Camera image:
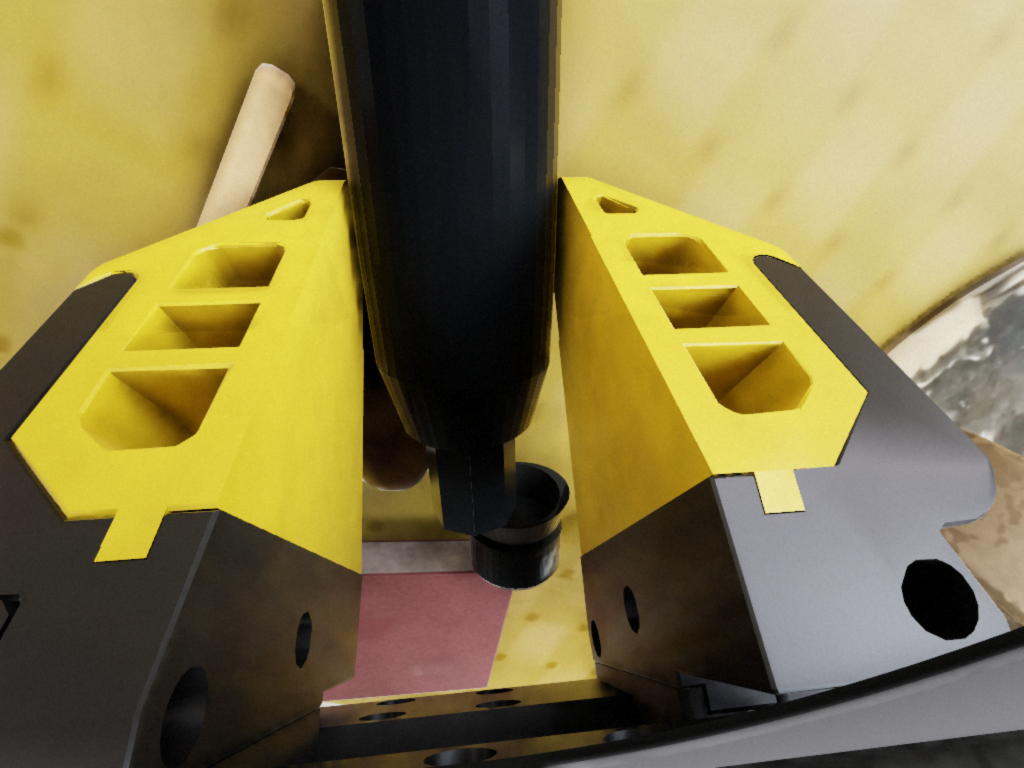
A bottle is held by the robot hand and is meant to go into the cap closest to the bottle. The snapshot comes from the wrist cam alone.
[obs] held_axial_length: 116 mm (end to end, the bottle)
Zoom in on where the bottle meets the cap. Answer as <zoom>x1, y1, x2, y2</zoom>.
<zoom>140, 218, 690, 768</zoom>
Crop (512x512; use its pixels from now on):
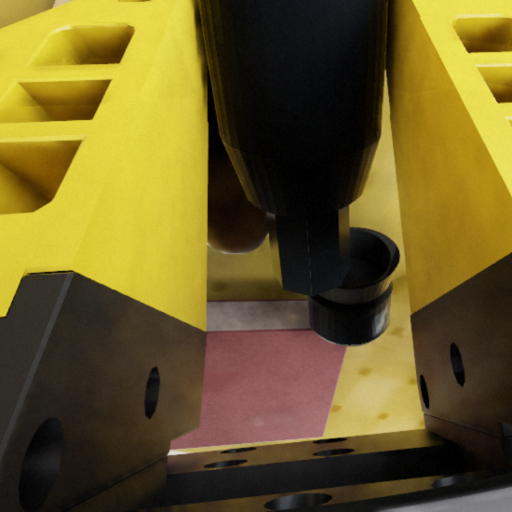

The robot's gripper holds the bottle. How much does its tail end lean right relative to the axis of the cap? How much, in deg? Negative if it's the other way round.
-1
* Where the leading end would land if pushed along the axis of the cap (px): [312, 281]

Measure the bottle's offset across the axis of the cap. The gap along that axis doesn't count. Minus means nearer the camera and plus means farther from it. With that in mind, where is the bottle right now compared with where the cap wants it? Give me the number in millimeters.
-9.0 mm
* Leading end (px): [311, 269]

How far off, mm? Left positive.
10.0 mm
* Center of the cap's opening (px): [350, 256]
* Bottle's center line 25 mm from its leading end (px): [307, 180]
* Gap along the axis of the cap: 0.42 cm
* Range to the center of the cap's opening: 13.4 cm
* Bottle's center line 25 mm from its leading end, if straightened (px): [309, 185]

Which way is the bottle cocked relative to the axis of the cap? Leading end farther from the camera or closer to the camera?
Closer

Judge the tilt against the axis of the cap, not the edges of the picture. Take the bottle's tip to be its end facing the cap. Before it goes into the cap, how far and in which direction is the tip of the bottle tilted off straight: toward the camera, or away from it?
4° toward the camera
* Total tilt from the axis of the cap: 5°
